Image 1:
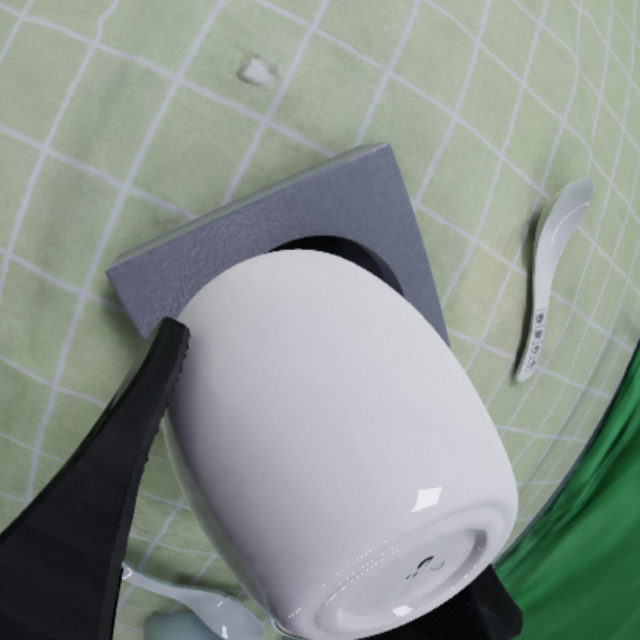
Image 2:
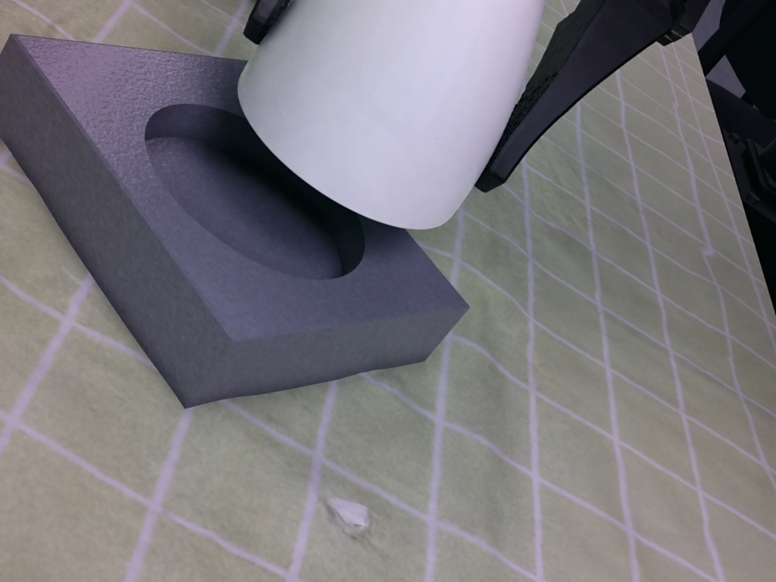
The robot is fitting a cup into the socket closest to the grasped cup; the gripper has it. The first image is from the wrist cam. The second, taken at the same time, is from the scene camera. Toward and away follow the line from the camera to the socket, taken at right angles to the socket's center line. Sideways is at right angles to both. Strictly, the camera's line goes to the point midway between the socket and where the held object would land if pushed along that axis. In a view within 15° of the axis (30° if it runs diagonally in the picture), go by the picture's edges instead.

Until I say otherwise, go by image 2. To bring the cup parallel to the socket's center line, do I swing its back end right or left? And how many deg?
2° right

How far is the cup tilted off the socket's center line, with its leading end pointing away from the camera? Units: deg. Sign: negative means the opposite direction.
1

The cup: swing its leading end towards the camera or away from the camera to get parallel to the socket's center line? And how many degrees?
1° towards

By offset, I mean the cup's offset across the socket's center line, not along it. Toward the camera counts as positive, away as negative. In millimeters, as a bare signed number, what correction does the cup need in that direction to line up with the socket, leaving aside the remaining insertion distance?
8.2

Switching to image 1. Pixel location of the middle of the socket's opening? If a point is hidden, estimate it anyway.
[318, 339]

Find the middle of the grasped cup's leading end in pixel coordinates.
[289, 374]

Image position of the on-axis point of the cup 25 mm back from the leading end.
[317, 420]

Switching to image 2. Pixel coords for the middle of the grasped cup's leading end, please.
[347, 144]

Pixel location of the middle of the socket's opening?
[258, 188]

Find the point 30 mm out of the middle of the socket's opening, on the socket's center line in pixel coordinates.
[308, 114]

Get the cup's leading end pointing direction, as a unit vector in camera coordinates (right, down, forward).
[-0.52, 0.69, 0.50]

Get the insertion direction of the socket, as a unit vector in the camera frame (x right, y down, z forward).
[-0.54, 0.69, 0.48]

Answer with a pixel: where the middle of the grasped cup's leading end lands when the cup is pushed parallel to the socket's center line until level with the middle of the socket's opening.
[305, 205]

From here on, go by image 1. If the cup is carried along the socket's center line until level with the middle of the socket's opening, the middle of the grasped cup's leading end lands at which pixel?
[273, 340]
